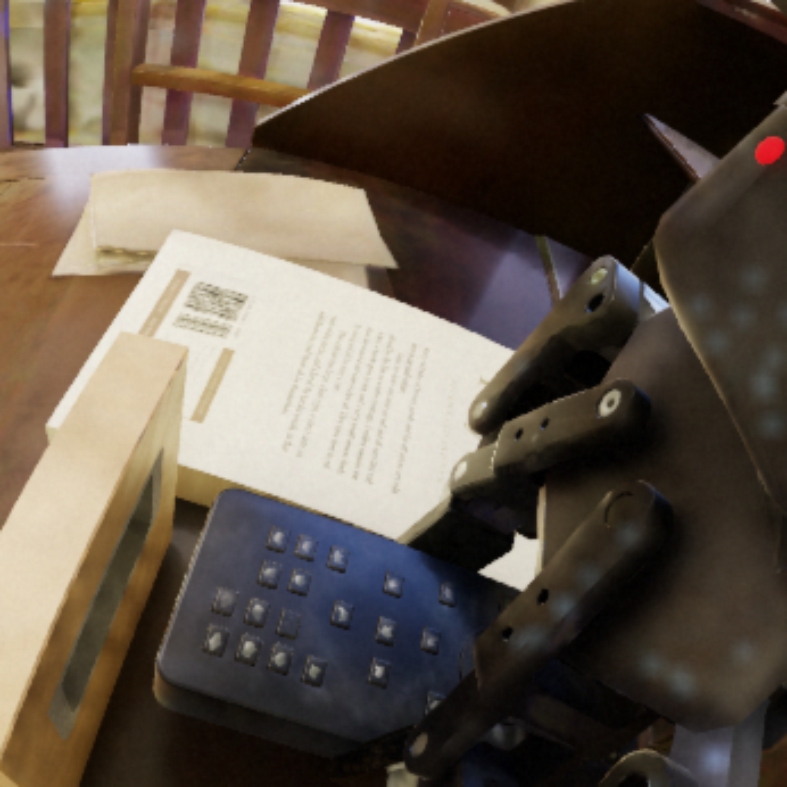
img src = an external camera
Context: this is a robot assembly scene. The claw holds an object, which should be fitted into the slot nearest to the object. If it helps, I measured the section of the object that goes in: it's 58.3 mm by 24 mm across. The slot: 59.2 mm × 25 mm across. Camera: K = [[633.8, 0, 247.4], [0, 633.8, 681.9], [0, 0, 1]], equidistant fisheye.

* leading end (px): (183, 590)
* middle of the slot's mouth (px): (111, 591)
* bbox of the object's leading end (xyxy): [149, 486, 218, 699]
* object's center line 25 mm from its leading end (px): (276, 620)
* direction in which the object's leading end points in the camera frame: [-0.95, -0.30, -0.07]
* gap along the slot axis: 15.8 mm
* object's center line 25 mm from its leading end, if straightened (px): (276, 620)
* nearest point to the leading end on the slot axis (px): (173, 610)
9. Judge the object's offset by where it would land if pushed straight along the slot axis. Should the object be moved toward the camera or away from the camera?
toward the camera
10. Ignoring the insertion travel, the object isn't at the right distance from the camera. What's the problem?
It's too far from the camera.
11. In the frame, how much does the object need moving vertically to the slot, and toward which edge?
5.4 mm, toward the bottom edge
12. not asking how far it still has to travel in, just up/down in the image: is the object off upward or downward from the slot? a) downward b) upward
b
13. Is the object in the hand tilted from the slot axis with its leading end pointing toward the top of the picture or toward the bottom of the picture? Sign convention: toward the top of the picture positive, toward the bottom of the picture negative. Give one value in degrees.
0
